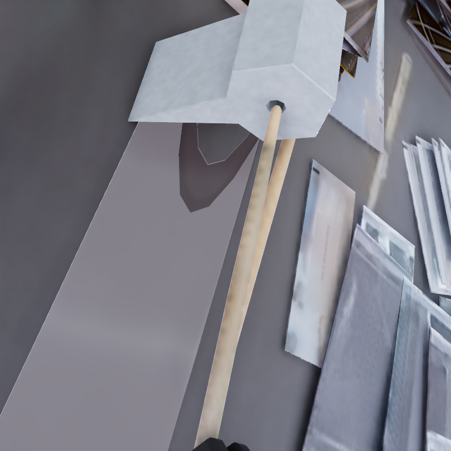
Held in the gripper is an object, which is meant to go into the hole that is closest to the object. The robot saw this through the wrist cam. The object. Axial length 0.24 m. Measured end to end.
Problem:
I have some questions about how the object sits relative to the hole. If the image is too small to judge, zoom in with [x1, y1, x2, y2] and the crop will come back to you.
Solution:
[210, 60, 320, 170]
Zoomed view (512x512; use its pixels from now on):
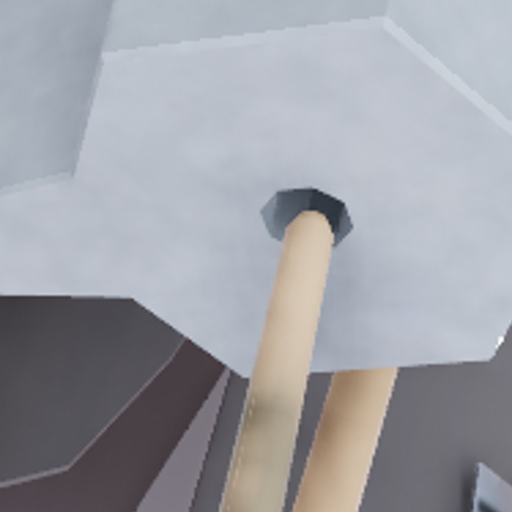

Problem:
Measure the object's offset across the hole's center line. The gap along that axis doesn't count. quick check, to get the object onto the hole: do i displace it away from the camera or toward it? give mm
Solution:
away from the camera, 2 mm

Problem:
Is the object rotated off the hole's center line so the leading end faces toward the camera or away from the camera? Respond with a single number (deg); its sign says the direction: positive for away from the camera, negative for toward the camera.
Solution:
-8

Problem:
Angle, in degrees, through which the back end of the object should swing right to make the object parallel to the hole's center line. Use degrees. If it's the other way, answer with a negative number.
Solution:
+1

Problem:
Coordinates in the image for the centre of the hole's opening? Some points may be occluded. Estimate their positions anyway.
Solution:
(306, 219)

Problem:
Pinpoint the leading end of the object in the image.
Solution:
(312, 219)

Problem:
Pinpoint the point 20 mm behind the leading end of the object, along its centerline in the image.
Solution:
(256, 482)

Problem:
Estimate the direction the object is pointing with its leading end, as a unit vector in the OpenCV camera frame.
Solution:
[0.21, -0.91, 0.35]

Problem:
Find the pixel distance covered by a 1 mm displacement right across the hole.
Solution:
14.8

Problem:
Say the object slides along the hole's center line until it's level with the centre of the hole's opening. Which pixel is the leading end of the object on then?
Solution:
(317, 196)

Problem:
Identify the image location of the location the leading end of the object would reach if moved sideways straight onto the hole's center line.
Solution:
(302, 242)
